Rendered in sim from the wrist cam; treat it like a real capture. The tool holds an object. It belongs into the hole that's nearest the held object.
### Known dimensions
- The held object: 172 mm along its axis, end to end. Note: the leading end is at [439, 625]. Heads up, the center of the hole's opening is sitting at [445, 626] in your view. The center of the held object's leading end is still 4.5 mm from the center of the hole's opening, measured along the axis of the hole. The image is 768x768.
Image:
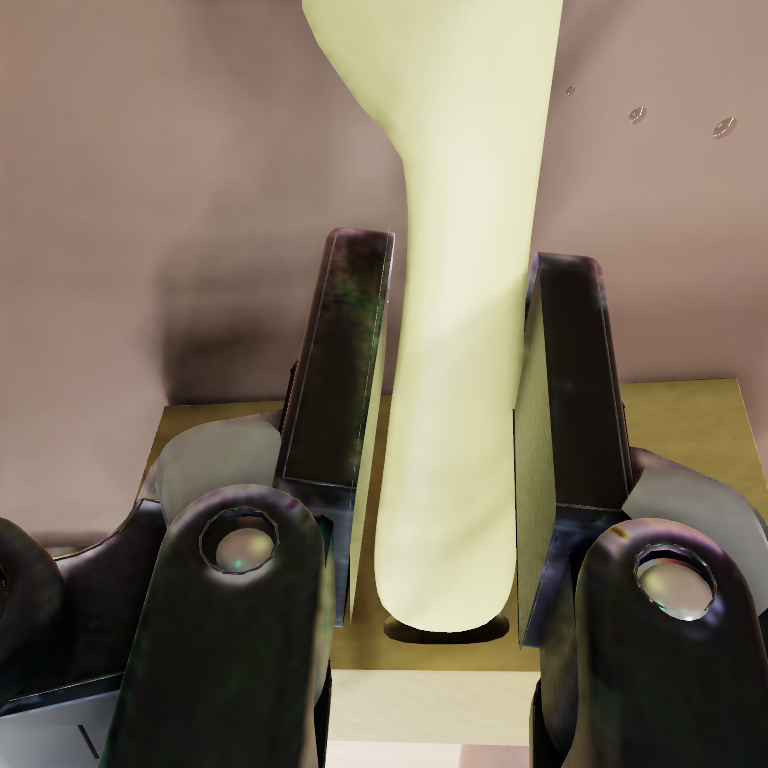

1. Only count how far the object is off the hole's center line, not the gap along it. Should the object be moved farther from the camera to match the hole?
Yes
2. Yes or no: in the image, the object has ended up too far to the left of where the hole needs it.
Yes
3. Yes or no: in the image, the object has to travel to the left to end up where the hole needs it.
No
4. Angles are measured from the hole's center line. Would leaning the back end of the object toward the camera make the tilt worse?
No
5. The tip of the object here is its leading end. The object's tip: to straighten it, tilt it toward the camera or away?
Away, by 3°.
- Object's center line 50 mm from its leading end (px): [456, 443]
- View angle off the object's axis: 29°
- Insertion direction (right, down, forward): [0.16, 0.64, 0.75]
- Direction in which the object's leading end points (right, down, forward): [0.00, 0.72, 0.70]
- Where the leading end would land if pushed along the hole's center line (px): [442, 635]
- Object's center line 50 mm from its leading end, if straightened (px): [397, 473]
